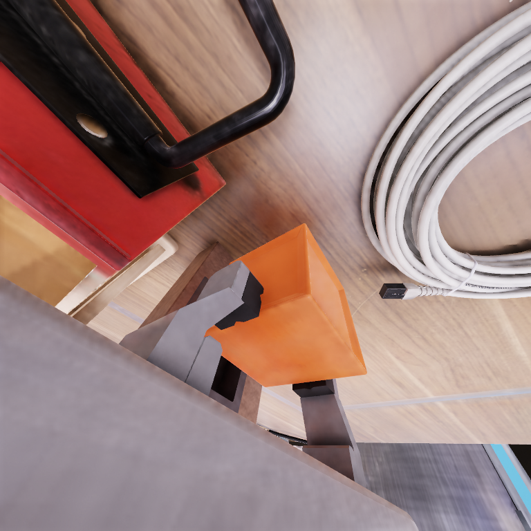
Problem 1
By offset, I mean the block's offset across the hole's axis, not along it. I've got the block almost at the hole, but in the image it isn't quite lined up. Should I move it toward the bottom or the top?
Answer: bottom
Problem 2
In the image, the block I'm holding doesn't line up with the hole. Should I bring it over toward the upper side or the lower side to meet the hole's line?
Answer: lower
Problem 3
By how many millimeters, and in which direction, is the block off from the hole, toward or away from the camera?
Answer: 6.0 mm toward the camera
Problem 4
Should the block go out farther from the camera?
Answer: Yes
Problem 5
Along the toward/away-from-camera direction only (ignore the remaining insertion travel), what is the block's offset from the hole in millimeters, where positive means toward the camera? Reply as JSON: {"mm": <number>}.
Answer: {"mm": 6.0}
